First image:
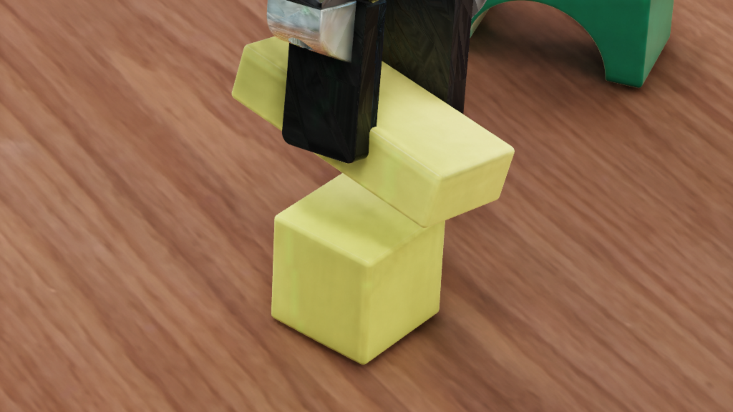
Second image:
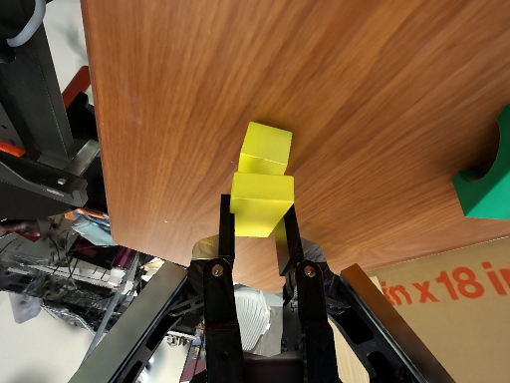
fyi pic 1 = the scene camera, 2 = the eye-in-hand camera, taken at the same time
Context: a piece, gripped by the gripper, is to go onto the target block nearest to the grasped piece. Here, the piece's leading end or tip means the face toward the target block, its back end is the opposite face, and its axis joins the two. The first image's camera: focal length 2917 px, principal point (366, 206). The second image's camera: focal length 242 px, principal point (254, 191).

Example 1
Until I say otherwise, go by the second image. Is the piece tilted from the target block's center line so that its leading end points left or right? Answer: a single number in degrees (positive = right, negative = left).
-12

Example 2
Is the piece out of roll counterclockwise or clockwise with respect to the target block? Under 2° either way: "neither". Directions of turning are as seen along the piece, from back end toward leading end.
neither

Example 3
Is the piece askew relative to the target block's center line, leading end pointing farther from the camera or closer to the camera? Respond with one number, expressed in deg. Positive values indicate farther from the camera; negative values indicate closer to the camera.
-8

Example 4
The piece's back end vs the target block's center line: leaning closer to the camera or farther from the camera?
farther
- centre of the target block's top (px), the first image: (360, 213)
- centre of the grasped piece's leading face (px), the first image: (363, 148)
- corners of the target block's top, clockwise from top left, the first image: (271, 214), (352, 162), (448, 211), (369, 266)
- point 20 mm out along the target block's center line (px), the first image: (363, 141)
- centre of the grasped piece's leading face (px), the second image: (254, 198)
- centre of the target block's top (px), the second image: (259, 175)
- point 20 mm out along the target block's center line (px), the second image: (253, 201)
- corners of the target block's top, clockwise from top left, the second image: (239, 153), (288, 165), (276, 193), (235, 182)
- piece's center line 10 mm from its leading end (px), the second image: (254, 214)
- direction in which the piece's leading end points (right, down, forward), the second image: [-0.01, -0.90, 0.43]
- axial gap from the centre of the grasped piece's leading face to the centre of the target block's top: 18 mm
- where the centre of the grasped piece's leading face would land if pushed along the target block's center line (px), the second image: (260, 175)
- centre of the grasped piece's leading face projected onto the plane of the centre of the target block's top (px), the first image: (360, 212)
